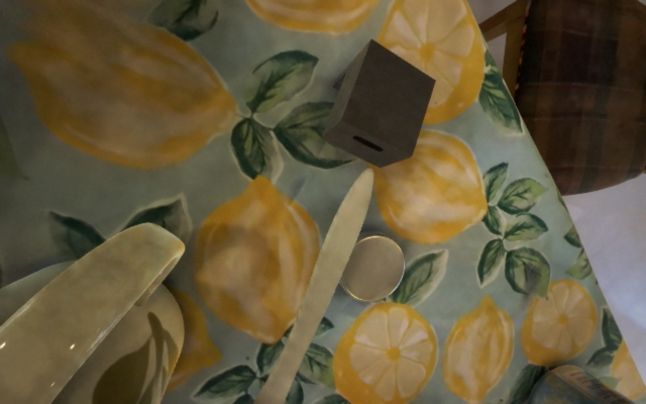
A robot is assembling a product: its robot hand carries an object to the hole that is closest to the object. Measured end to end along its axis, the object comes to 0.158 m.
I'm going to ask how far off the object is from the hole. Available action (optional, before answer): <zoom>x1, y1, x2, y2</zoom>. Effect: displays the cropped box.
<zoom>270, 90, 440, 260</zoom>
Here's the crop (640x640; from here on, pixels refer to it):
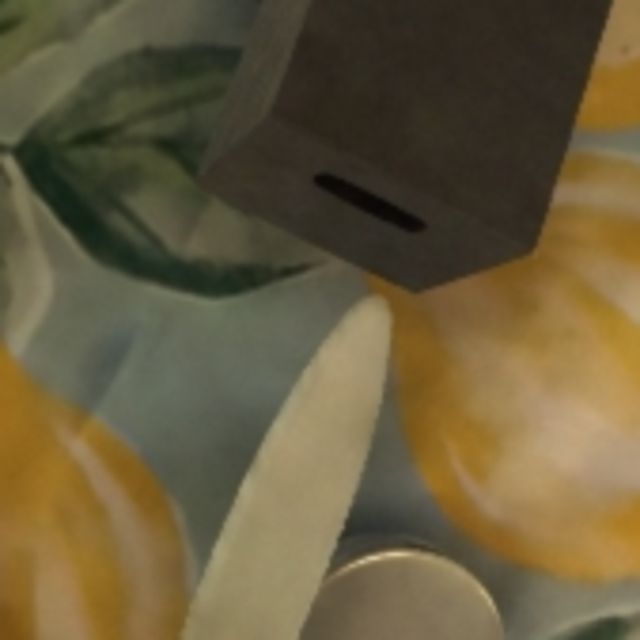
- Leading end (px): (379, 295)

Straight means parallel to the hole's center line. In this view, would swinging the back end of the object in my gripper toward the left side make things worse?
Yes

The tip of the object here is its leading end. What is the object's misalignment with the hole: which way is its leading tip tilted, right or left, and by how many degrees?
Right, 4 degrees

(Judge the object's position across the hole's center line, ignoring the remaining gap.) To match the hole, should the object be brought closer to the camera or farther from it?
Closer

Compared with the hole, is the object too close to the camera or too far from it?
Too far
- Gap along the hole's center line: 7.7 mm
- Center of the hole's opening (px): (370, 203)

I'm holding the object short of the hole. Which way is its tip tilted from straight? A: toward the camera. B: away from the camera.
A

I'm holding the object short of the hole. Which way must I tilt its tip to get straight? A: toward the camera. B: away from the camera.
B
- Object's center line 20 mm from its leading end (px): (307, 470)
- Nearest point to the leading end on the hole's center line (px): (346, 270)
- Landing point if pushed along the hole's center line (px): (401, 230)
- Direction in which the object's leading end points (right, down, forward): [0.38, -0.92, -0.02]
